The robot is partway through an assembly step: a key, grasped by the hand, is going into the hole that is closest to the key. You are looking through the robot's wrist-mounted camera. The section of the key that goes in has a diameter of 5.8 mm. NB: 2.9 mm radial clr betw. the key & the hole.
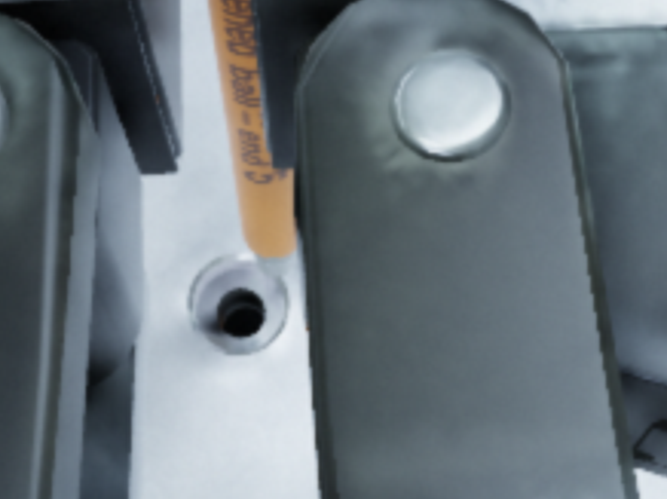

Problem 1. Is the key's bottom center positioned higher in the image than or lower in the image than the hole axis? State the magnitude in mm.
Higher, 4.7 mm
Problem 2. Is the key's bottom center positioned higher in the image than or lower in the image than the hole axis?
Higher
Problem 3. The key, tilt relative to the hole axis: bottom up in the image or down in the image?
Down
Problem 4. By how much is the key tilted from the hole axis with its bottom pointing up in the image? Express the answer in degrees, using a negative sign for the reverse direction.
-8.0
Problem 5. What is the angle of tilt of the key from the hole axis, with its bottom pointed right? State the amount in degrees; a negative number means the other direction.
0.6
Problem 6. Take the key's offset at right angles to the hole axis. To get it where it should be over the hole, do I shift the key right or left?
left
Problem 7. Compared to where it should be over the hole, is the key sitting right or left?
right
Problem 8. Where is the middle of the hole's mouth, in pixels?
(238, 303)
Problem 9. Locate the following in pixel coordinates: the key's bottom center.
(277, 261)
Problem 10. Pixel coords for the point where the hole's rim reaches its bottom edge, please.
(238, 351)
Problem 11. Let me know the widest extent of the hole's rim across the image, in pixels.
94 px
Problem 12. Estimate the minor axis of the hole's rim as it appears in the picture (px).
92 px
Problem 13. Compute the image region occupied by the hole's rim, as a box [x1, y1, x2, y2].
[192, 257, 284, 351]
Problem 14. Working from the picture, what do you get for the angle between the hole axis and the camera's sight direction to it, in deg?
10.9 deg
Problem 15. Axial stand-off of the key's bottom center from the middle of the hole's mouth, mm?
Can't tell exactly from nearly end-on: roughly 0 to 10 mm. A side view would settle it.
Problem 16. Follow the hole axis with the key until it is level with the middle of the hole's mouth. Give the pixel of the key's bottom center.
(277, 266)
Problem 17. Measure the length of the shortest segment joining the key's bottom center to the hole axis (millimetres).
6.9 mm
